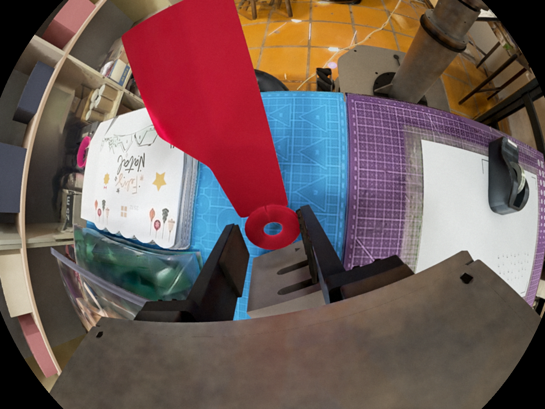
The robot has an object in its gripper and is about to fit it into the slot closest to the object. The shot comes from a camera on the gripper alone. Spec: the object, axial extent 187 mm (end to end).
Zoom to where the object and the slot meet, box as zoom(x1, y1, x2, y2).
zoom(180, 50, 470, 340)
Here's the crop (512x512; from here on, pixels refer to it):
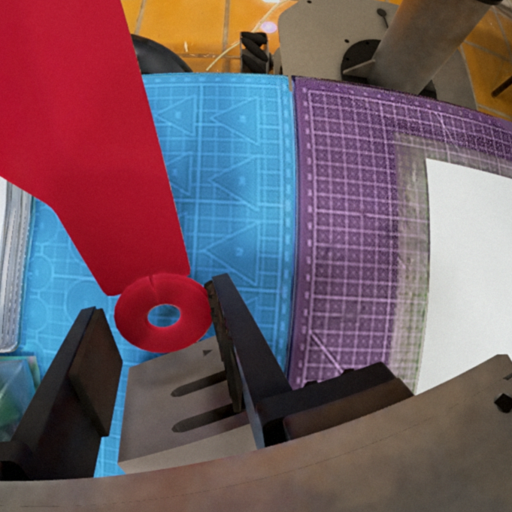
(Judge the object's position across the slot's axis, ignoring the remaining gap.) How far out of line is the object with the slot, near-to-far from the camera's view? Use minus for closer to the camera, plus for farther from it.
-2.8 mm
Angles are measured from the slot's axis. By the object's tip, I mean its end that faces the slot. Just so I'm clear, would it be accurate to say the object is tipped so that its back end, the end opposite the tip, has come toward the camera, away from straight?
Yes
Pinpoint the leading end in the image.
(182, 349)
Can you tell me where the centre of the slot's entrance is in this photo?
(211, 380)
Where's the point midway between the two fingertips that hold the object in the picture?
(161, 324)
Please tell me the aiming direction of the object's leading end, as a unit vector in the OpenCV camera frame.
[0.41, 0.80, 0.43]
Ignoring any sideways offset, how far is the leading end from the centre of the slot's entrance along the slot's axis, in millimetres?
24.3 mm
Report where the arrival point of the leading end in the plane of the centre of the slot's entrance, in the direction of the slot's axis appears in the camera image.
(203, 388)
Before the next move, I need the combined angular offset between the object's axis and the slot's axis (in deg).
5
